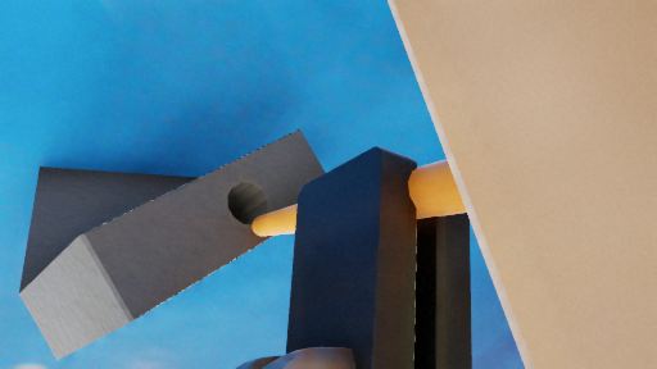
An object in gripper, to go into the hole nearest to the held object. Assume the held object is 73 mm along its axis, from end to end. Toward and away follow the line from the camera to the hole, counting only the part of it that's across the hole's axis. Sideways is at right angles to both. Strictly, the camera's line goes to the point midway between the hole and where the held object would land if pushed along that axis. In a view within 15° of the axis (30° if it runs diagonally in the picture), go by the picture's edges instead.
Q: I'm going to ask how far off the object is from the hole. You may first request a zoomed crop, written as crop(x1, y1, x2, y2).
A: crop(190, 150, 330, 290)
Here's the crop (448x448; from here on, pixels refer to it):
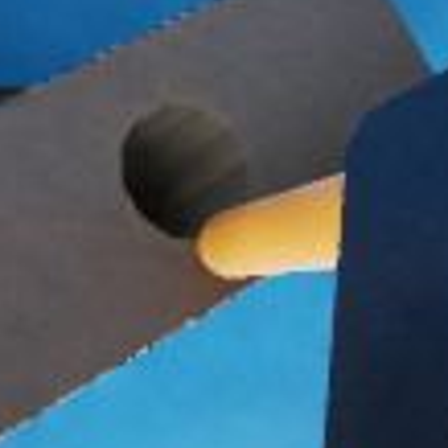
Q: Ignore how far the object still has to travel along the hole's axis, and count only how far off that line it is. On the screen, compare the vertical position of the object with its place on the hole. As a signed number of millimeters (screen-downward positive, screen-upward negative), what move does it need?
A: -5.1 mm
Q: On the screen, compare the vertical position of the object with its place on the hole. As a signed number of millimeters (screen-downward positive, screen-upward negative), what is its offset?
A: +5.1 mm
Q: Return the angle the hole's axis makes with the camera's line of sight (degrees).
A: 33
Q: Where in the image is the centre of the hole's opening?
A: (185, 172)
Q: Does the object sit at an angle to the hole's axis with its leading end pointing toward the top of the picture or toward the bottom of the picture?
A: Up
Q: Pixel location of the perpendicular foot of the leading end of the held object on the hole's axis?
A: (191, 167)
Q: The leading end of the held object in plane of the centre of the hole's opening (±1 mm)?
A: Yes
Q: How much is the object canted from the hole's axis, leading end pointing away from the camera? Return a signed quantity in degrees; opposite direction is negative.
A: 5
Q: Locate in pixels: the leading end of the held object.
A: (222, 246)
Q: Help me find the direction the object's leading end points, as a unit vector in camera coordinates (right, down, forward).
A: [-0.56, 0.15, 0.81]
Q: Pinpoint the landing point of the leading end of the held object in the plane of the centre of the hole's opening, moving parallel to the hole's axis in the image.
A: (215, 250)
